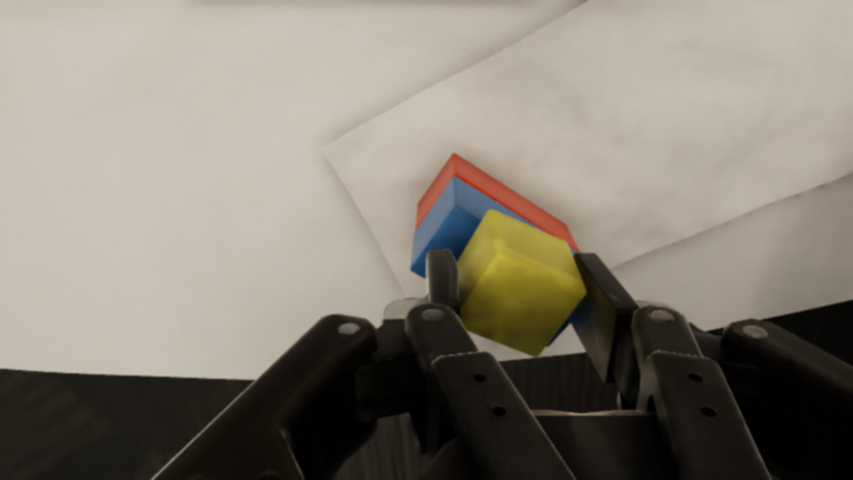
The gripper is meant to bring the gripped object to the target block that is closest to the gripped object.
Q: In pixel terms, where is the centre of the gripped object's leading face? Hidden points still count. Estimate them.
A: (507, 257)

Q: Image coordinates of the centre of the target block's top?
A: (505, 281)

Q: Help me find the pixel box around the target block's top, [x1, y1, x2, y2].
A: [408, 205, 600, 349]

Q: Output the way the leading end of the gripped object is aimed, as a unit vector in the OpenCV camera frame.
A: [0.01, -0.50, 0.86]

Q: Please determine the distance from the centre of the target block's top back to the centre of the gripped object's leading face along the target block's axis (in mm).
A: 2.4

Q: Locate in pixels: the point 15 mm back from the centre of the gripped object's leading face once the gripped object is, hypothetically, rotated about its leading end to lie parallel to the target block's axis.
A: (513, 281)

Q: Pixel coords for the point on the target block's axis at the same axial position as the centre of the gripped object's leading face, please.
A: (505, 285)

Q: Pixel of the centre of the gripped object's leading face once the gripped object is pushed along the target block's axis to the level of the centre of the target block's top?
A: (506, 253)

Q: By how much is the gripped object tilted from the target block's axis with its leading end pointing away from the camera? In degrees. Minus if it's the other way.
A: -4

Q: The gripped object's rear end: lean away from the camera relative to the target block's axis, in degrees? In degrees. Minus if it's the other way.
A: 4

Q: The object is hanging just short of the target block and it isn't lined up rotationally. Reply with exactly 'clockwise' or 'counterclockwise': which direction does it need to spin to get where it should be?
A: clockwise

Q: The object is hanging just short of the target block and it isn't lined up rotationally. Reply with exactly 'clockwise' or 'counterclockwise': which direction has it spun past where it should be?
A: counterclockwise

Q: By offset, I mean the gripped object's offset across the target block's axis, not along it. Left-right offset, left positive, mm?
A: -2.6 mm

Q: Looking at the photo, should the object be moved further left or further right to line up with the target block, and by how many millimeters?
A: Further left, 2.6 mm

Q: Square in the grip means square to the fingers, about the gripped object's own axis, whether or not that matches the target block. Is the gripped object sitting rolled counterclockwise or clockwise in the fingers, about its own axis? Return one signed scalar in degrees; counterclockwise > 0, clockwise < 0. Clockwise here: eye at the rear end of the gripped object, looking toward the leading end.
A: -24

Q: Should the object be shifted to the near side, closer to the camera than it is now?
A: No

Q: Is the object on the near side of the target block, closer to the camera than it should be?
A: Yes
